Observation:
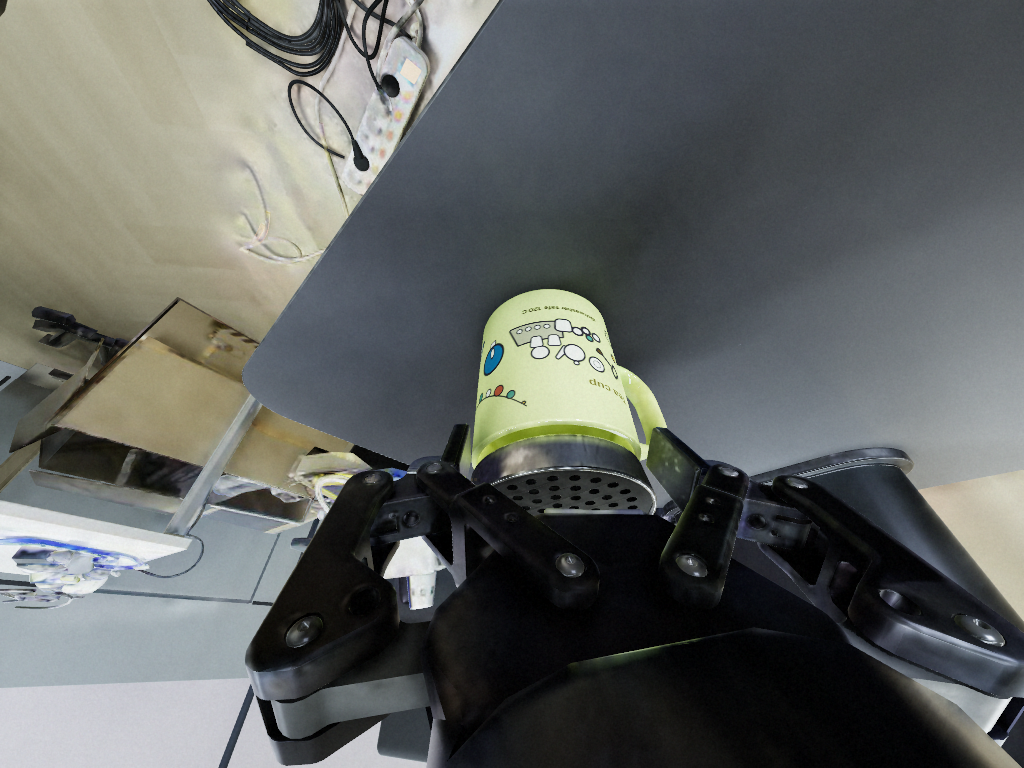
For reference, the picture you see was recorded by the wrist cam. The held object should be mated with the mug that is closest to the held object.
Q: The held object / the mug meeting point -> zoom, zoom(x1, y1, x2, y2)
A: zoom(430, 370, 740, 680)
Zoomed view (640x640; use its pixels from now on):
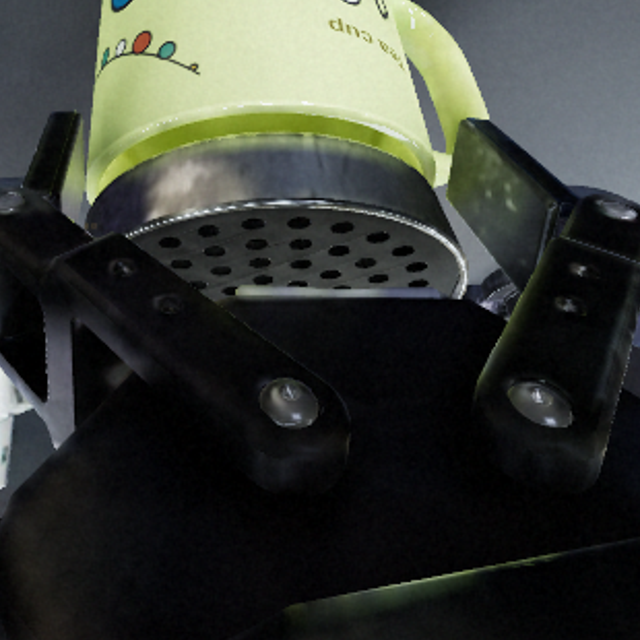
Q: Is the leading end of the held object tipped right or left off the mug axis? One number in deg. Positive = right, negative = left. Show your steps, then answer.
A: Leading end at (258, 229)
10 mm back along its center line: (262, 268)
If it were straight, that would be at (262, 270)
The difference has a component of 0.7 px right
At about 4.22 px/mm, that's 0.7 / 4.22 = 0.2 mm
Its back end leans asin(0.2 / 10) = 1° that way, so its leading end points left
Answer: -1
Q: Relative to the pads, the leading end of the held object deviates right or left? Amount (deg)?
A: 0 degrees
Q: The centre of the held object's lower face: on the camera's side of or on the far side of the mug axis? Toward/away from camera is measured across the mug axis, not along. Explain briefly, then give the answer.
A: Leading end at (258, 229), mug at (259, 199)
Gap along the axis ≈ 6.3 mm
Pushed straight on, it lands at (256, 205)
Its miss has a component of 6.7 px away from the camera
Scale that way ≈ 1.73 px/mm
Offset = 6.7 / 1.73 = 3.9 mm
Answer: far side
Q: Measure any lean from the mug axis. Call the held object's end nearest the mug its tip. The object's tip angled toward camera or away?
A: away
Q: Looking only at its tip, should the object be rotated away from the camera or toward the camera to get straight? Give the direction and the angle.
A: Toward the camera, 5°
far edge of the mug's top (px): (264, 262)
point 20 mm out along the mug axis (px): (266, 279)
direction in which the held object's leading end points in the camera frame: [-0.01, -0.72, 0.70]
